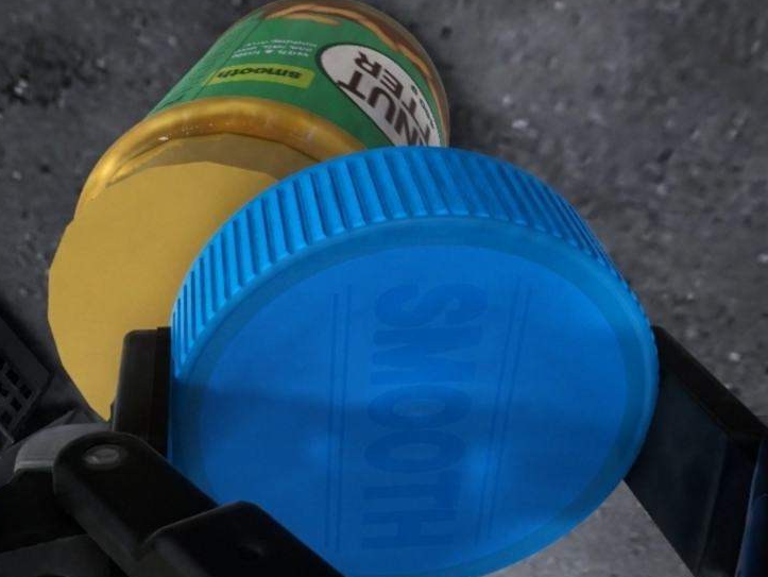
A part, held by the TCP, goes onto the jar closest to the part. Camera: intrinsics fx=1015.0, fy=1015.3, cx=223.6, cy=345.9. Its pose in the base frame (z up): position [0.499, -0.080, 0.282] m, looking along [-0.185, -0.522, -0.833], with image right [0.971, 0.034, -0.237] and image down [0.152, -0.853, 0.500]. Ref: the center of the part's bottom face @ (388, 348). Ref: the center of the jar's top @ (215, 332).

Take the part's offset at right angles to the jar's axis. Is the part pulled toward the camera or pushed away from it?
pulled

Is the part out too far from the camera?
No

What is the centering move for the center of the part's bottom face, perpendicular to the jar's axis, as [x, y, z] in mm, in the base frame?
[-32.2, -10.6, 0.0]

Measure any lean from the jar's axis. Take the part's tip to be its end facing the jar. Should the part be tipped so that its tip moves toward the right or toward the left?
Its tip should move toward the right.

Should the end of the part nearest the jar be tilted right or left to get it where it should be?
right

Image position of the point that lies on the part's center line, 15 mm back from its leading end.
(404, 407)

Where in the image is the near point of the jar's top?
(263, 171)

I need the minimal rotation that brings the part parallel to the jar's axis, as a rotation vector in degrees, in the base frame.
[-4, -16, 0]

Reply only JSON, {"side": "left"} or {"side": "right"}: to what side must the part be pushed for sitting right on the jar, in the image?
{"side": "left"}

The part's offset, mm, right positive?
29.1 mm

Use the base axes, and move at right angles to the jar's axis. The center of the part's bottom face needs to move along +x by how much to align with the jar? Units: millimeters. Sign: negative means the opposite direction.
-32.2

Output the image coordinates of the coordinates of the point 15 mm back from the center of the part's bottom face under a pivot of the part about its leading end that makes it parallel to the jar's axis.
(378, 399)

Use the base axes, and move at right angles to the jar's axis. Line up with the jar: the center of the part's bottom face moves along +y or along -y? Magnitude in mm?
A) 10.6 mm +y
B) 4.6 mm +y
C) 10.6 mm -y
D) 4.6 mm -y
C

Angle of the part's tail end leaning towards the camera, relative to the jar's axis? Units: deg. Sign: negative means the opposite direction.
-1

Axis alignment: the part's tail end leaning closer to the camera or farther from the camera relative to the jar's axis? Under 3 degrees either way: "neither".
neither

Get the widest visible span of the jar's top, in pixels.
360

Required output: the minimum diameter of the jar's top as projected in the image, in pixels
300

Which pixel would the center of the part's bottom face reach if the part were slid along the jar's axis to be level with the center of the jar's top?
(396, 308)

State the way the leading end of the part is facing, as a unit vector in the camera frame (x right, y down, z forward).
[-0.03, -0.58, 0.81]
